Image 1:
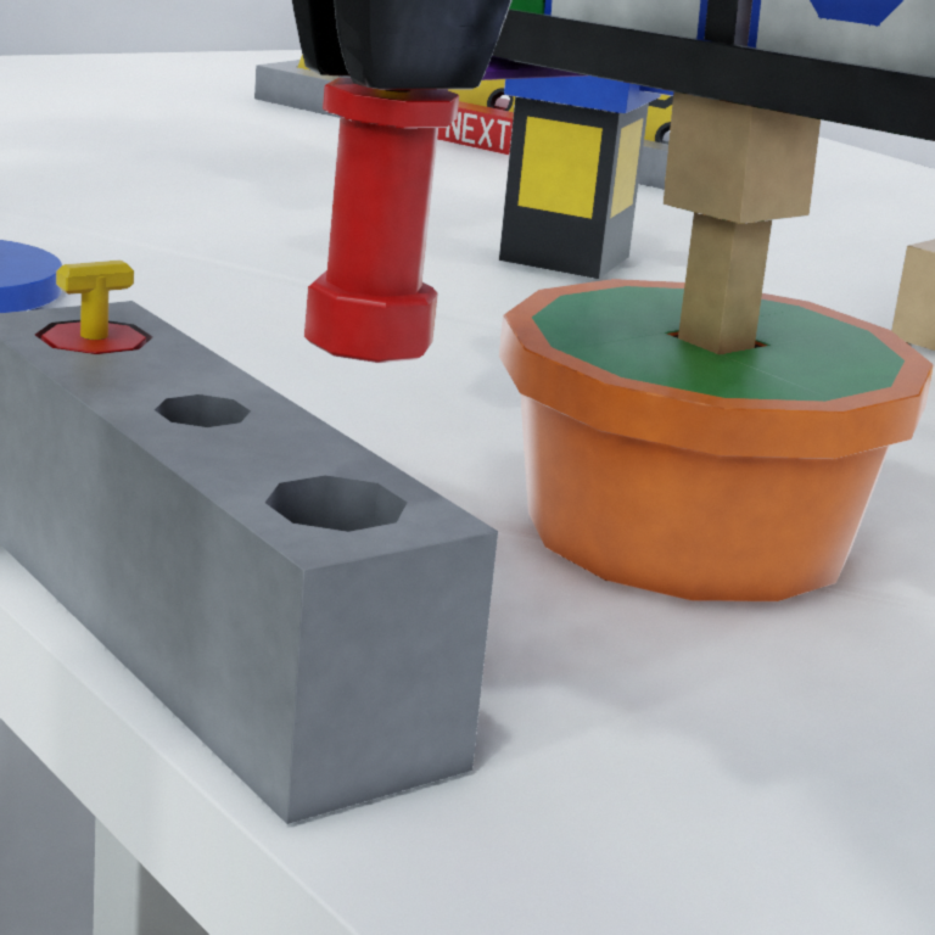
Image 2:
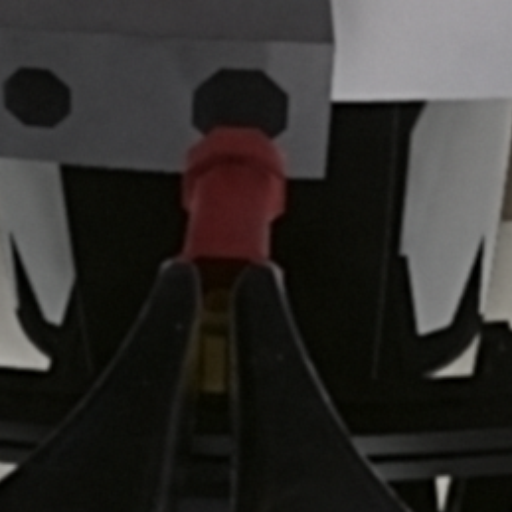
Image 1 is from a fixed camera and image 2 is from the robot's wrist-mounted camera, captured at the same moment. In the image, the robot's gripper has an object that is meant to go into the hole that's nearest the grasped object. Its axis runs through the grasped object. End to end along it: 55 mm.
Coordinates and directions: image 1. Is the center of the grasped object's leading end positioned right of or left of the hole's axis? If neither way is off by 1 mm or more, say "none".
Right
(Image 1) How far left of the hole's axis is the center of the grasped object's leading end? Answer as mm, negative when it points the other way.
-3.2
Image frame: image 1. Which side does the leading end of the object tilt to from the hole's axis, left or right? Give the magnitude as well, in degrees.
Left, 1°
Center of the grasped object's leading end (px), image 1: [368, 345]
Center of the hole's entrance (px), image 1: [336, 502]
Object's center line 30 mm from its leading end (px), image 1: [386, 155]
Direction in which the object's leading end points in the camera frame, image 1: [-0.11, 0.93, 0.34]
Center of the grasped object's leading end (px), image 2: [236, 166]
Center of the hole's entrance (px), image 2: [239, 110]
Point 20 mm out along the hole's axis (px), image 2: [235, 162]
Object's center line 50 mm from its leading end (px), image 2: [216, 343]
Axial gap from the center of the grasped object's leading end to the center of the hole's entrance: 26.3 mm
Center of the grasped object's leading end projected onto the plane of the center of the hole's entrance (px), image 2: [242, 97]
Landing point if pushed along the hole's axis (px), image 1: [356, 500]
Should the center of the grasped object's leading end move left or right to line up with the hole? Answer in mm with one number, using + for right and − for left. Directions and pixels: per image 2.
-0.3
